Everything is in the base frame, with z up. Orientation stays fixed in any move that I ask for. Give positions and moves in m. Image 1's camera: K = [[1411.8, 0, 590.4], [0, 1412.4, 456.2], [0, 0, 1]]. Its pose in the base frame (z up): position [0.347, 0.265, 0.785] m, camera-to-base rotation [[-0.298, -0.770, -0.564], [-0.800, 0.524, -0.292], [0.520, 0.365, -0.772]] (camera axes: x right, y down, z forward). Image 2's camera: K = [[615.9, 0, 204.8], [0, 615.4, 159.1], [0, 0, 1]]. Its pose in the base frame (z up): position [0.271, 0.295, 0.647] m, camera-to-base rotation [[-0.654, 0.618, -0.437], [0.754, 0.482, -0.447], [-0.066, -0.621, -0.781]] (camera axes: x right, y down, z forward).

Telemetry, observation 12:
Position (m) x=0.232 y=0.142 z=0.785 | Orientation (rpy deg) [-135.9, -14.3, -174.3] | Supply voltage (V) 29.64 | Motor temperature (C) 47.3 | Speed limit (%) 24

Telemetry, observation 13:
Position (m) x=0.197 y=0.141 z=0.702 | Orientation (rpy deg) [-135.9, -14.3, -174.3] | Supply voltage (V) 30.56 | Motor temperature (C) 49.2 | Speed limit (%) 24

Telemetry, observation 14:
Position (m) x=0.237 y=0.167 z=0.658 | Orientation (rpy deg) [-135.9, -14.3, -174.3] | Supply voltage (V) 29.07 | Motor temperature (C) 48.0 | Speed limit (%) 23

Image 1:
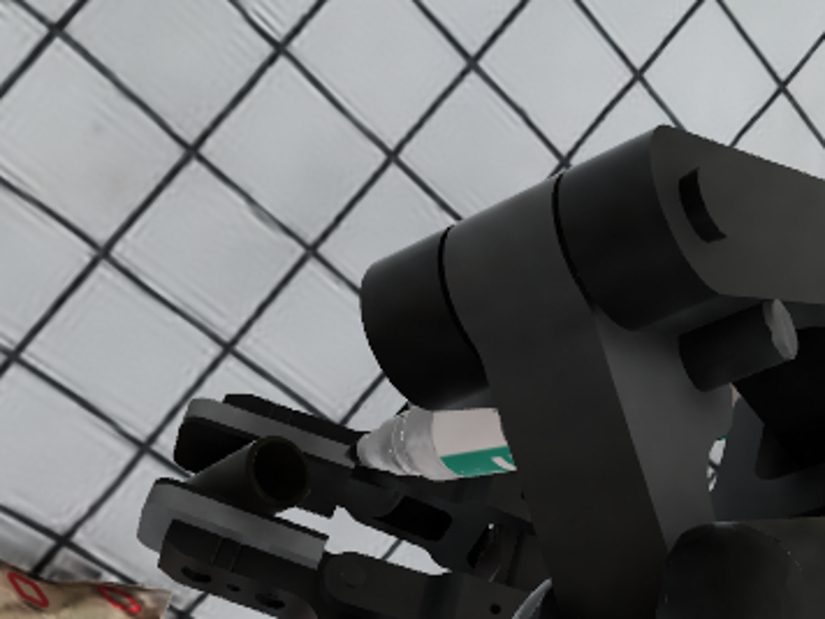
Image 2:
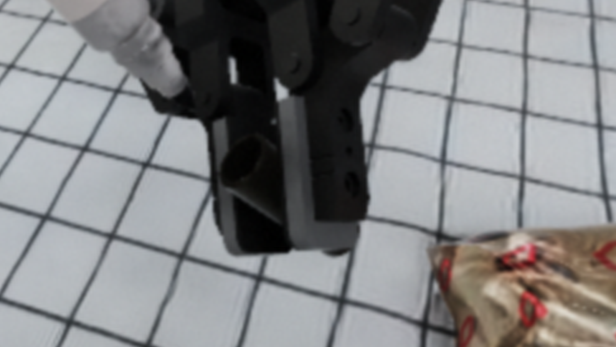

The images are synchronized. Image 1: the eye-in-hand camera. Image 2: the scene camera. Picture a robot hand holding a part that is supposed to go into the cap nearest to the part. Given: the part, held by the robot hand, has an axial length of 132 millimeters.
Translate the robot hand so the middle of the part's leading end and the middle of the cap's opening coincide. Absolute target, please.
x=0.234 y=0.178 z=0.644

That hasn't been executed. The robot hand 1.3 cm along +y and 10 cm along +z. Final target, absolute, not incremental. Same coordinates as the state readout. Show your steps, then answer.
Now at x=0.237 y=0.167 z=0.658
Move by x=0.000 y=0.013 z=0.100
x: 0.237 + 0.000 = 0.237
y: 0.167 + 0.013 = 0.180
z: 0.658 + 0.100 = 0.758
Final answer: x=0.237 y=0.180 z=0.758

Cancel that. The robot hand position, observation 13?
x=0.197 y=0.141 z=0.702
